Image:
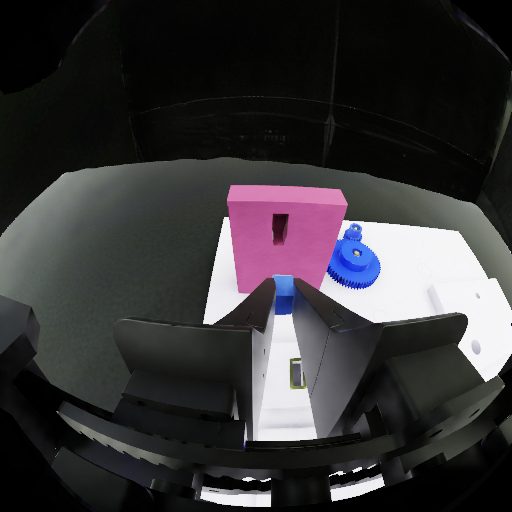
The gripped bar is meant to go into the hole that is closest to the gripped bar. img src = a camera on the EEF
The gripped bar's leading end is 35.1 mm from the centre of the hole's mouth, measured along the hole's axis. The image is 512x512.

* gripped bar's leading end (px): [281, 274]
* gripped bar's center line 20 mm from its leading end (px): [282, 310]
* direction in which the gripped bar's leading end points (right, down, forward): [0.02, -0.90, 0.44]
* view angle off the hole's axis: 41 degrees
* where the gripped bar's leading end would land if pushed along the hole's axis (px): [279, 230]
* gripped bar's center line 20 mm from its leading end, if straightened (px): [282, 306]

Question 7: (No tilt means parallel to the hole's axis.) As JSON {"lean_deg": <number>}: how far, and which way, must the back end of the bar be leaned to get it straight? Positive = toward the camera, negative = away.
{"lean_deg": 16}
